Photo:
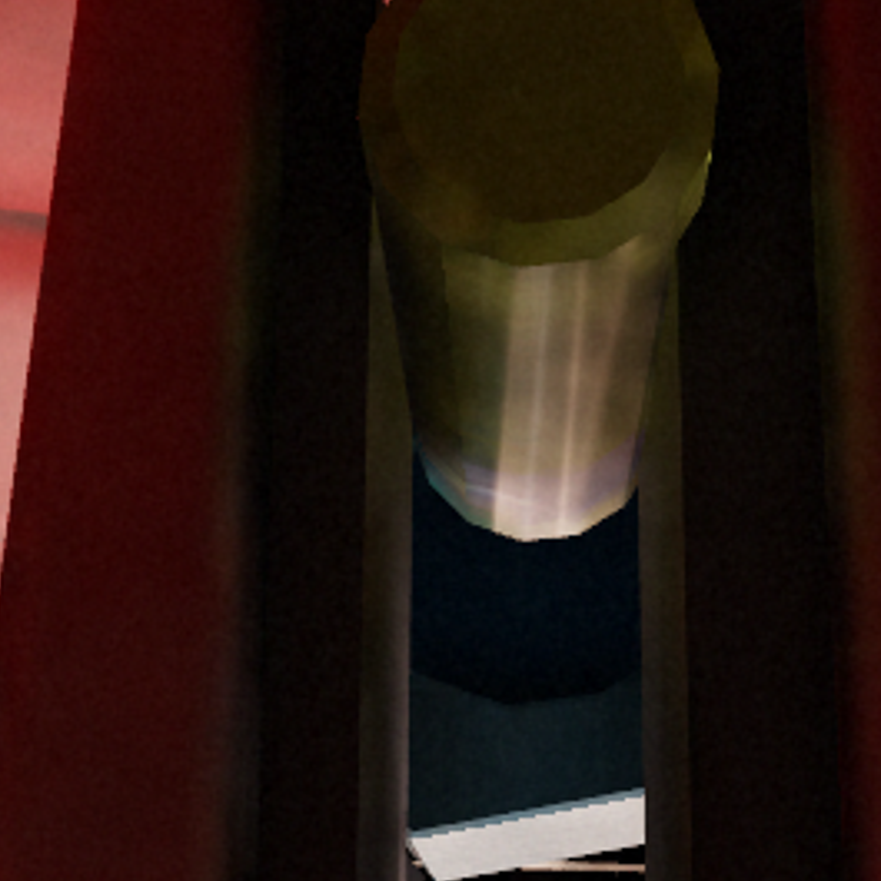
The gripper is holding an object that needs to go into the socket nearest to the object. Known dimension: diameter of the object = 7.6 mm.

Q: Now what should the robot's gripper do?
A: It's lined up and straight, so slide it straight in.
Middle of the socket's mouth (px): (529, 494)
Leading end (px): (535, 422)
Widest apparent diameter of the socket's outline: 418 px
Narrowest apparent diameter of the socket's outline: 406 px
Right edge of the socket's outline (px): (739, 493)
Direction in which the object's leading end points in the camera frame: [0.05, 0.22, 0.97]
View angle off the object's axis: 11°
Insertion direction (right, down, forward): [0.05, 0.20, 0.98]
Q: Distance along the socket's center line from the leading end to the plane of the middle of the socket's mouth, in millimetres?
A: Hard to tell when looking along the axis: roughly 0 to 8 mm. A side view would help.
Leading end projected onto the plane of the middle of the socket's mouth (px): (535, 435)
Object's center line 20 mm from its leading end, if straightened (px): (536, 291)
